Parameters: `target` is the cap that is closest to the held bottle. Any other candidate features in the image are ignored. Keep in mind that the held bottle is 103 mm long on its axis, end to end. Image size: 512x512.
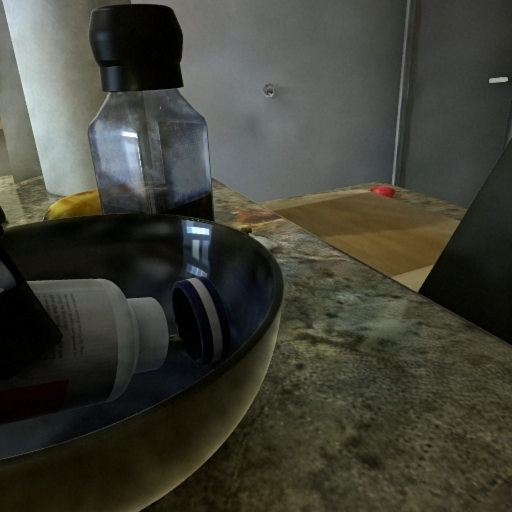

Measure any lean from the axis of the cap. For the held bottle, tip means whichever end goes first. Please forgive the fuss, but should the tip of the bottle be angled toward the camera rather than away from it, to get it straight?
Yes

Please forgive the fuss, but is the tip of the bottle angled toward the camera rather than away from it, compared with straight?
No

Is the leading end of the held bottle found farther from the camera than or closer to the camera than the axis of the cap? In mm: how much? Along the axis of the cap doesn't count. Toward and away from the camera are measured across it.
Farther, 1.5 mm

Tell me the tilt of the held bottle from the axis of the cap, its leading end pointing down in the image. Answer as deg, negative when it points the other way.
9

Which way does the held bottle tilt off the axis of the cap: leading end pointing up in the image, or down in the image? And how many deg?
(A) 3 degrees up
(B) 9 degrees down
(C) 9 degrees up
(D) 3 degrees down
B

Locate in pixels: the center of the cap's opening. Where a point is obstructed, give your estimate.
(186, 324)

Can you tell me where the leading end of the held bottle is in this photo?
(150, 333)

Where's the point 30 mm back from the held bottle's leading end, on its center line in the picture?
(81, 341)

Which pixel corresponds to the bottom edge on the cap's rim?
(197, 362)

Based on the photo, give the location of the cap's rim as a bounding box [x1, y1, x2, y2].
[172, 287, 201, 362]

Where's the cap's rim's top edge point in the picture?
(175, 287)

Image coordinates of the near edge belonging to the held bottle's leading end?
(168, 329)

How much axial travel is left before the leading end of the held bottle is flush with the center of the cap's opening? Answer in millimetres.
15.9 mm

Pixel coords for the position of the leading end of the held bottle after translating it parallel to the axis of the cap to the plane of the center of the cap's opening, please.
(184, 322)

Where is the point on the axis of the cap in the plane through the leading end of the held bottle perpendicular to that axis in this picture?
(152, 335)

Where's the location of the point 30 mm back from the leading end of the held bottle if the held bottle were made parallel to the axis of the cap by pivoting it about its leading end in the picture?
(79, 355)

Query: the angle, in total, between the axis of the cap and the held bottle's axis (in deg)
19 degrees
